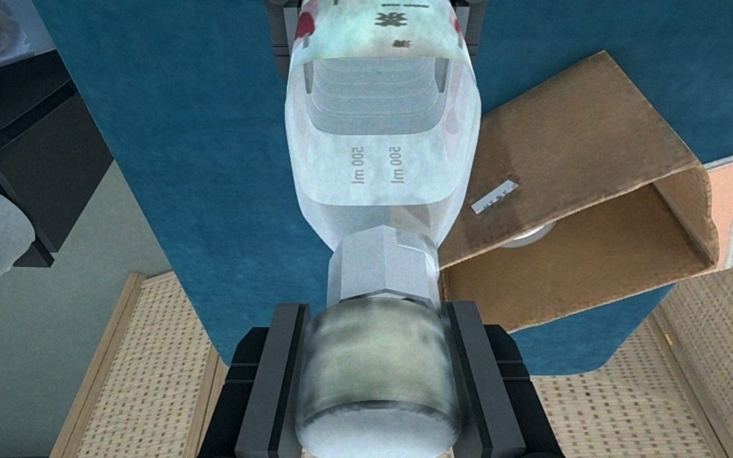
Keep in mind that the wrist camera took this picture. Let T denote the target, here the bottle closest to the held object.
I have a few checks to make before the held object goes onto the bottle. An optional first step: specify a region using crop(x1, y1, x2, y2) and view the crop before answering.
crop(210, 168, 500, 458)
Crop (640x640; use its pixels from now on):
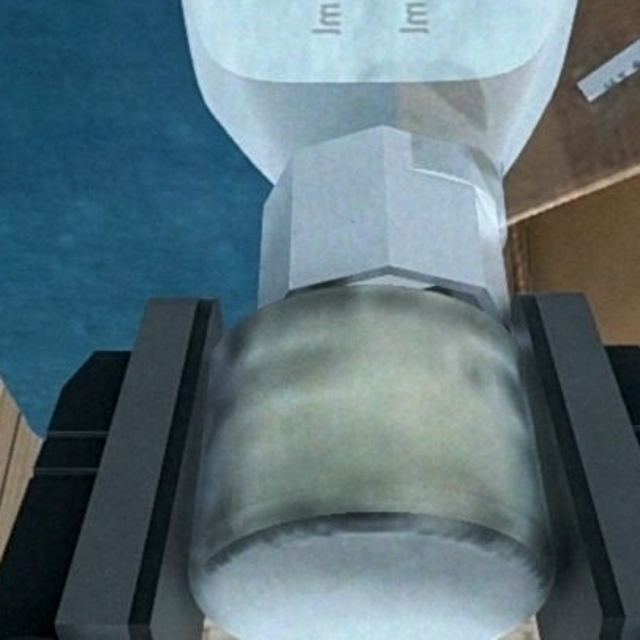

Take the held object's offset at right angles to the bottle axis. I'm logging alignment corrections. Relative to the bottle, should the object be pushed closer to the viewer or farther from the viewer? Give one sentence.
It should be pushed closer to the viewer.

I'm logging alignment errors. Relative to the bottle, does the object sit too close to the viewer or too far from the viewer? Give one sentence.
It sits too far from the viewer.

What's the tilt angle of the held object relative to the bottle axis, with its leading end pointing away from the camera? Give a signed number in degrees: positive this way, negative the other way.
+5

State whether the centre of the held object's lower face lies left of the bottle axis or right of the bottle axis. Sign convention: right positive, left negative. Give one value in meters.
-0.002

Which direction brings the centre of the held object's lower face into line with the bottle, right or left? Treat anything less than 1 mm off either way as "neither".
right

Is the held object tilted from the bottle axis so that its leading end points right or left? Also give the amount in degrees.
0°

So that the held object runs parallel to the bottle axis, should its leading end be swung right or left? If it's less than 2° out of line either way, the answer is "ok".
ok

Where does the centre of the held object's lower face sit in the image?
(366, 384)

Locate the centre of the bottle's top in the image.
(385, 340)

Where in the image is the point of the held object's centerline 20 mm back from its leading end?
(371, 586)

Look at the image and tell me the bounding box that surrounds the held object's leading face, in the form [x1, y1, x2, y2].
[205, 282, 526, 465]

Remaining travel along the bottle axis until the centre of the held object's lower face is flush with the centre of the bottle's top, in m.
0.004 m

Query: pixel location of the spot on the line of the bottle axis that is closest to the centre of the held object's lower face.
(387, 376)

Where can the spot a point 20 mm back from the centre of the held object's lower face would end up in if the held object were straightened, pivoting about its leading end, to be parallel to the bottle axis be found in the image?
(372, 593)

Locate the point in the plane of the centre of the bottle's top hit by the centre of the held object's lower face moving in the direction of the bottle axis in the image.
(365, 348)
